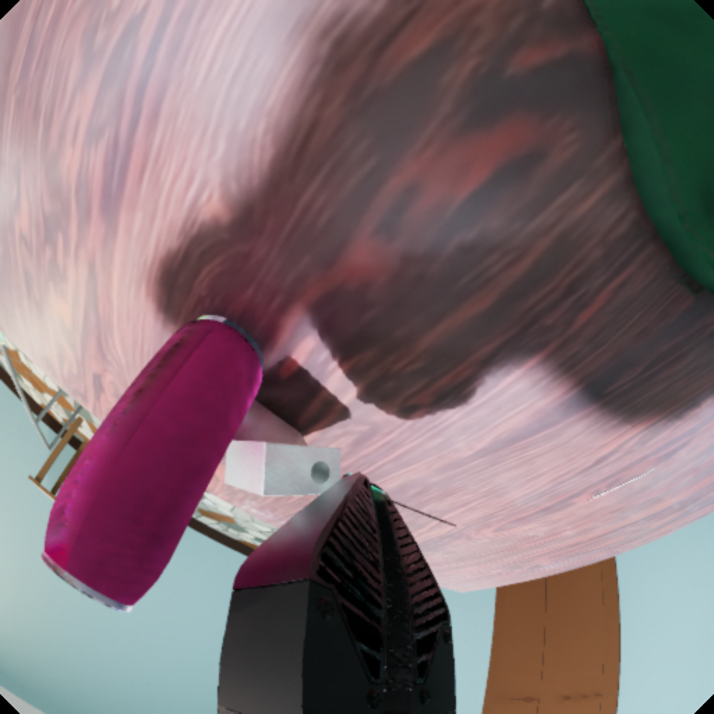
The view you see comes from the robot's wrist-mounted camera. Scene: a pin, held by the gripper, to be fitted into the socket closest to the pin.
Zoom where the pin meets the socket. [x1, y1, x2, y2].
[270, 410, 430, 570]
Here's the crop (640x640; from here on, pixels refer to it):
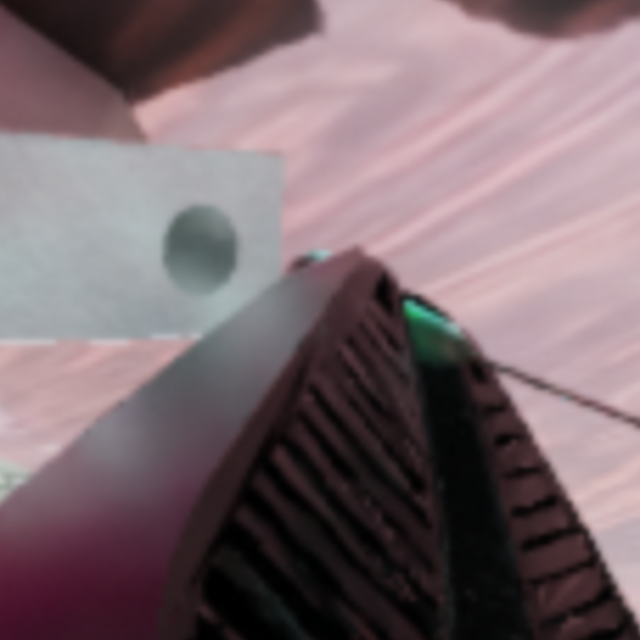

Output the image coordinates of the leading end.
(309, 285)

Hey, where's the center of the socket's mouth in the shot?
(201, 250)

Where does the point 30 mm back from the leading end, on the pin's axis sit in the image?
(540, 385)

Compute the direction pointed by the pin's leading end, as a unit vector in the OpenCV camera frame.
[-0.58, 0.03, 0.81]

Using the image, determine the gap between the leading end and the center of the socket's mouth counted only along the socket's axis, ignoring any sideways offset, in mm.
10 mm

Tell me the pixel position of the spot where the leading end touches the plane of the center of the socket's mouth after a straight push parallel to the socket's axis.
(240, 276)

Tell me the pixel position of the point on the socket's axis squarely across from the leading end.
(270, 258)

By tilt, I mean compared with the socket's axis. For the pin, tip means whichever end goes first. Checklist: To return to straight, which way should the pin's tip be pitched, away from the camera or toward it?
The tip should be pitched 6° toward the camera.

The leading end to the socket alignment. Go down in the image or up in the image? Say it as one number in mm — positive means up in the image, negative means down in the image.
2

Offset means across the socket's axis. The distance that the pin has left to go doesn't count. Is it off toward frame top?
No

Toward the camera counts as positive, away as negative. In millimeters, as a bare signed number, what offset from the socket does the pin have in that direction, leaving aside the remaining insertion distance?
-5

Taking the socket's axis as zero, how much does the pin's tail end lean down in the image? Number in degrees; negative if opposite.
11
